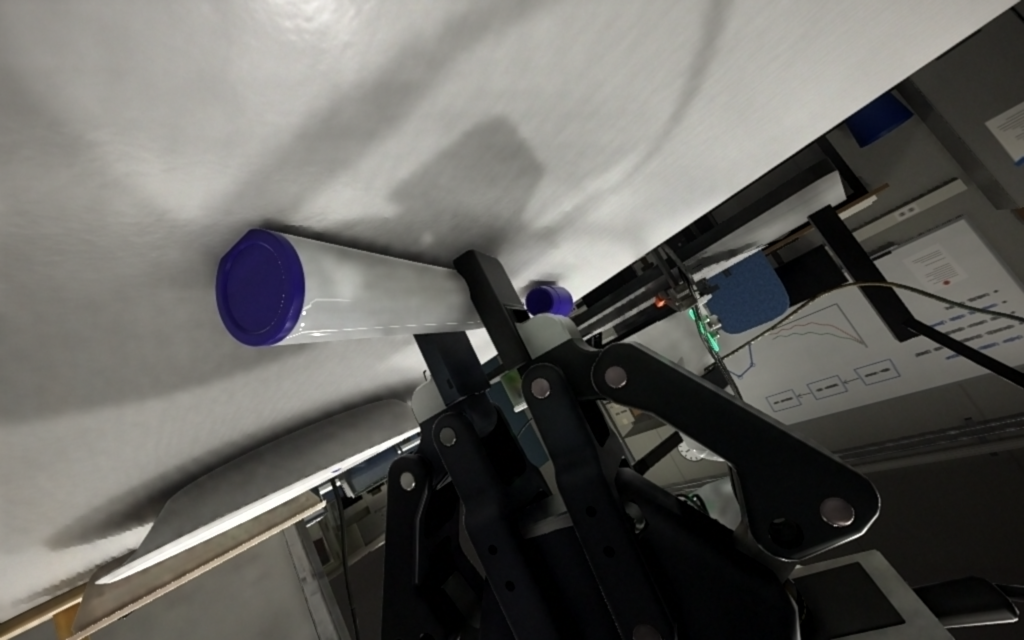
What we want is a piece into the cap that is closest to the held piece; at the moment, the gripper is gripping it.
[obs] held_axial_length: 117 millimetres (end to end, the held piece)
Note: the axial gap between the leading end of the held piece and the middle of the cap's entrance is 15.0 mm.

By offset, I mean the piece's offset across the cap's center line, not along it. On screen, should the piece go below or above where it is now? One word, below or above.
above
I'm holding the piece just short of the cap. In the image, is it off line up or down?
down
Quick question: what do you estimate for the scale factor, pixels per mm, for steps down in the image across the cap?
2.1
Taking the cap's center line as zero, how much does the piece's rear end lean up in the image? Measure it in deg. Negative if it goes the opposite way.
1.1
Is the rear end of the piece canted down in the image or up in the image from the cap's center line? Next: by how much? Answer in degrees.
up, 1.1 deg
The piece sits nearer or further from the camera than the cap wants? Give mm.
Further, 3 mm.
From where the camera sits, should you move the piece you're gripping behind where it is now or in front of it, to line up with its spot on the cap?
In front
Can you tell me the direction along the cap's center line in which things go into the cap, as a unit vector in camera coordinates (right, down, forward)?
[0.40, -0.03, 0.92]
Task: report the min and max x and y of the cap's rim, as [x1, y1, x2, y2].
[526, 289, 551, 315]
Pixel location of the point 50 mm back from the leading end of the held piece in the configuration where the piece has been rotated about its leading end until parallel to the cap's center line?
(463, 305)
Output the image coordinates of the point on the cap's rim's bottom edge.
(538, 315)
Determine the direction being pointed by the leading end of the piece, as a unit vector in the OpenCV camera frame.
[0.38, -0.01, 0.92]
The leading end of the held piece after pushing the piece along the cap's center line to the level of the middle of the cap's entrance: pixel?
(533, 306)
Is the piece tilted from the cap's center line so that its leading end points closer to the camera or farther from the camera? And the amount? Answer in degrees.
farther, 0.8 deg
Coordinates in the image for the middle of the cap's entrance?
(539, 302)
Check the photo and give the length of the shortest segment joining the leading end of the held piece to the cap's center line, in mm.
3 mm
